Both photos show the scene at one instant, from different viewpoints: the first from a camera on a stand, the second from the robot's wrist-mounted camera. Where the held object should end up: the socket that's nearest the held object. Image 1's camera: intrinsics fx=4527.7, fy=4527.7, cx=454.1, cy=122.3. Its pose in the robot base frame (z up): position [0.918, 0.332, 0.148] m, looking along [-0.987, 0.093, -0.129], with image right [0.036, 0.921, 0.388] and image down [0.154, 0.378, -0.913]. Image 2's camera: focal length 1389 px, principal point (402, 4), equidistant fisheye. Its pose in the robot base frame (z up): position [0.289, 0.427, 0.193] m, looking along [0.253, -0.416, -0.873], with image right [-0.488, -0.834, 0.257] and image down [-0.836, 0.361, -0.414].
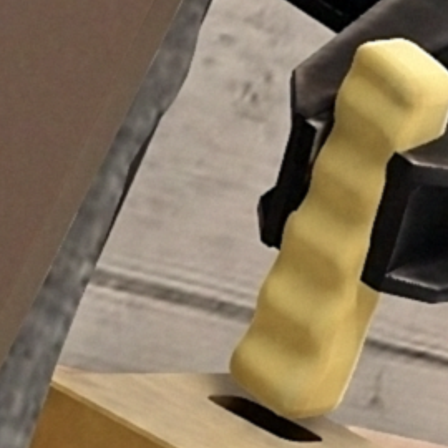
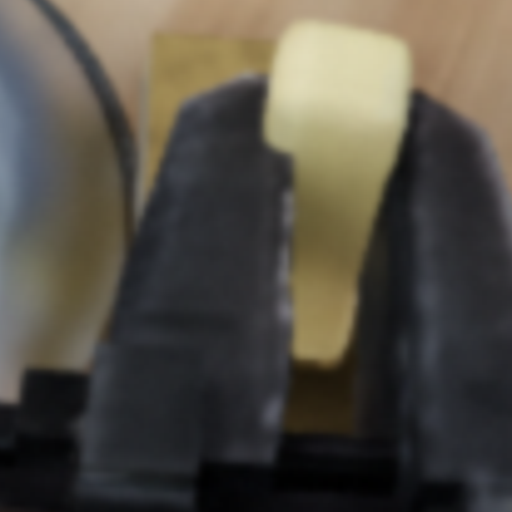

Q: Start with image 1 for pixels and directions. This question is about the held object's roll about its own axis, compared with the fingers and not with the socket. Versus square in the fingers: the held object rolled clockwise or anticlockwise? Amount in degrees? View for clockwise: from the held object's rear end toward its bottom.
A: clockwise, 6 deg
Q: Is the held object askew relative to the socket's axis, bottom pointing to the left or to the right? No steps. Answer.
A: right
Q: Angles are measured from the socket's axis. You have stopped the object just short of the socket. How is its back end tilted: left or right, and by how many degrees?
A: Left, 2°
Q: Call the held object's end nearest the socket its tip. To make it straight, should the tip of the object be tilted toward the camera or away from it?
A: The tip should be tilted 16° toward the camera.
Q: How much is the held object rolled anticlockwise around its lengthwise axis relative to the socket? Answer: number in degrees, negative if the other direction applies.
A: -10
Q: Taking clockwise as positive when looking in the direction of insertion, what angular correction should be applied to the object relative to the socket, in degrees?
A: -10°
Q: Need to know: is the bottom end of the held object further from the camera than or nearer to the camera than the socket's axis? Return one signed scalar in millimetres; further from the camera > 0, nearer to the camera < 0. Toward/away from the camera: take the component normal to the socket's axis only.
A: 1
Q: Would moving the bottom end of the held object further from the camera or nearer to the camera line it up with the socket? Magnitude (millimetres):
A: nearer, 1 mm
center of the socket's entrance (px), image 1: (265, 418)
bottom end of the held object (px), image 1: (279, 396)
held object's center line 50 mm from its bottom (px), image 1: (399, 86)
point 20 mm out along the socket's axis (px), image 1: (321, 287)
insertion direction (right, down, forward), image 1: [-0.39, 0.91, 0.13]
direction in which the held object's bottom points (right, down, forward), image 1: [-0.34, 0.85, 0.40]
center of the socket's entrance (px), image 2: (290, 321)
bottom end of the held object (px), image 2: (293, 322)
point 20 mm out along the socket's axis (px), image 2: (322, 287)
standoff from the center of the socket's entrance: 3 mm
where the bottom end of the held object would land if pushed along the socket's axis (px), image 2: (288, 327)
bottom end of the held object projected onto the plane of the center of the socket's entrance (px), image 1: (269, 419)
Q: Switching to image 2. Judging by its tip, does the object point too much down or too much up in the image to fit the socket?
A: down
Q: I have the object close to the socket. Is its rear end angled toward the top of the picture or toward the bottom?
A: Top
